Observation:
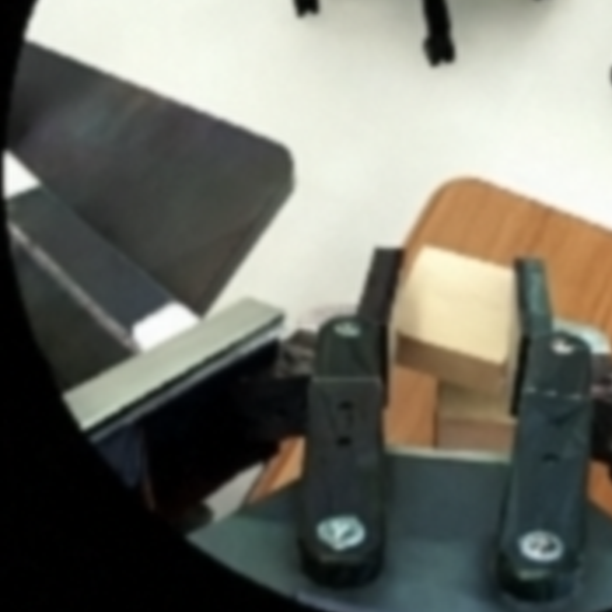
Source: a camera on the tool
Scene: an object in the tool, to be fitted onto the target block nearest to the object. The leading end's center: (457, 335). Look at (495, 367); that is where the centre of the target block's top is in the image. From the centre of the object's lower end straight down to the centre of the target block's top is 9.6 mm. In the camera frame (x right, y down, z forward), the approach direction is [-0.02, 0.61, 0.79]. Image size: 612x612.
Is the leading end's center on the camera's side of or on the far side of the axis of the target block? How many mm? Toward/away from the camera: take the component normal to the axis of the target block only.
Far side, 2.8 mm

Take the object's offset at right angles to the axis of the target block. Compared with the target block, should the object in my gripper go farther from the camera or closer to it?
It should go closer to the camera.

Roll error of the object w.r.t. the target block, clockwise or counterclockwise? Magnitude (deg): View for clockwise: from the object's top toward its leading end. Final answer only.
Clockwise, 14.3°

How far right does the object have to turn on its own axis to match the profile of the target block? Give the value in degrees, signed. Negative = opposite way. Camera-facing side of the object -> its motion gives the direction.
+14.3

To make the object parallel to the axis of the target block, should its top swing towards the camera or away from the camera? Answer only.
Towards

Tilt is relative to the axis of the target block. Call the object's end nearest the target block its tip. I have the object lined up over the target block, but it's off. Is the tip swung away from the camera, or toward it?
Toward the camera.

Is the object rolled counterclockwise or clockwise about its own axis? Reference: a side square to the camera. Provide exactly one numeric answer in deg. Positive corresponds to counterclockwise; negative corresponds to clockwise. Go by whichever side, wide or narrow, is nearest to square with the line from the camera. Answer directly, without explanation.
-13.1

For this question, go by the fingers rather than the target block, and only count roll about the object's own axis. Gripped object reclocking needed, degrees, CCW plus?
+14.5°

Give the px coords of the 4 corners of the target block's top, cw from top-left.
(443, 312), (550, 320), (549, 425), (434, 416)

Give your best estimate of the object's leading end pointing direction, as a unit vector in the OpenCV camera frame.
[-0.03, 0.73, 0.68]

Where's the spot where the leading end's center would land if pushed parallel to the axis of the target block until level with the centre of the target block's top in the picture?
(456, 351)

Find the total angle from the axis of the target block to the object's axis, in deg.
9.8°
